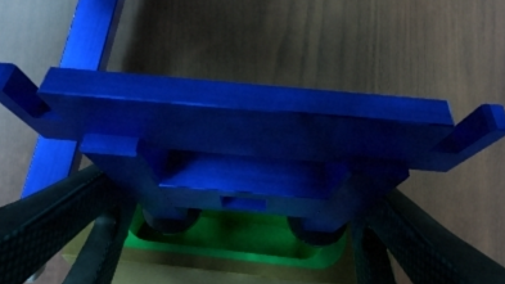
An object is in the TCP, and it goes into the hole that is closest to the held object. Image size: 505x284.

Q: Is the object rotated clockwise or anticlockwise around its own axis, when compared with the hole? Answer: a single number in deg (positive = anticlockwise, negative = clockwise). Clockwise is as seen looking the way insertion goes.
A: 0
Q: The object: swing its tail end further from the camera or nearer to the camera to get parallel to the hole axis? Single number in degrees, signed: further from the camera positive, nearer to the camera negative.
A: 12
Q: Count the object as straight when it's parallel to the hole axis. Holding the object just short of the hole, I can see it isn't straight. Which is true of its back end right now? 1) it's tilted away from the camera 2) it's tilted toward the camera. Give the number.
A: 2
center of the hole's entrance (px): [230, 215]
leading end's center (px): [245, 209]
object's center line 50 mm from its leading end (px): [246, 161]
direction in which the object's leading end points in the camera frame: [-0.05, 0.53, 0.85]
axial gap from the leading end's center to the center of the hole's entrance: 6.8 mm
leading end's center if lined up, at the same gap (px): [232, 208]
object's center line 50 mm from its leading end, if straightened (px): [275, 131]
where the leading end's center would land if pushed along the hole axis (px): [242, 216]
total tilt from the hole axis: 13°
